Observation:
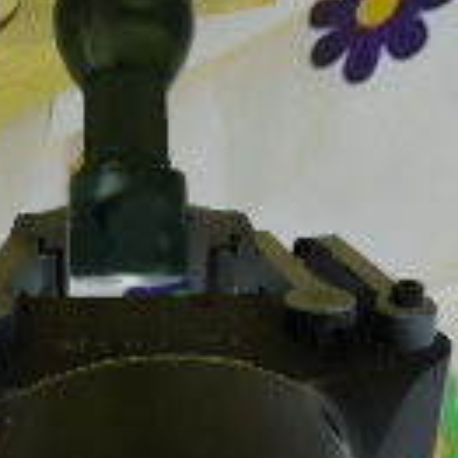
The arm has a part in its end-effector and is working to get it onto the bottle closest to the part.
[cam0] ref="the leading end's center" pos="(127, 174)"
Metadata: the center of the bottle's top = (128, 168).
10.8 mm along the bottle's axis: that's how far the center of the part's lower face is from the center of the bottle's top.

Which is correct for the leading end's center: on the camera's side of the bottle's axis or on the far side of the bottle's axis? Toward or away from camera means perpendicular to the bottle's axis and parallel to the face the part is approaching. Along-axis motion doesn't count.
camera's side

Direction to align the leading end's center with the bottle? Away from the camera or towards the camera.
away

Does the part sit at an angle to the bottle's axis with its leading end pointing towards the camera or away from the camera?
towards

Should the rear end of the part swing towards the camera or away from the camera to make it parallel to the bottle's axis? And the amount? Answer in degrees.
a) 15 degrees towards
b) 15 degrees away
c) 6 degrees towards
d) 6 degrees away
a
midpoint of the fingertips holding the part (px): (126, 214)
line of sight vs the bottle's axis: 60 degrees
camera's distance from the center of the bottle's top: 24.5 cm
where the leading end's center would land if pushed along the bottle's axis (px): (126, 140)
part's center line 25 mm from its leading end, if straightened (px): (129, 260)
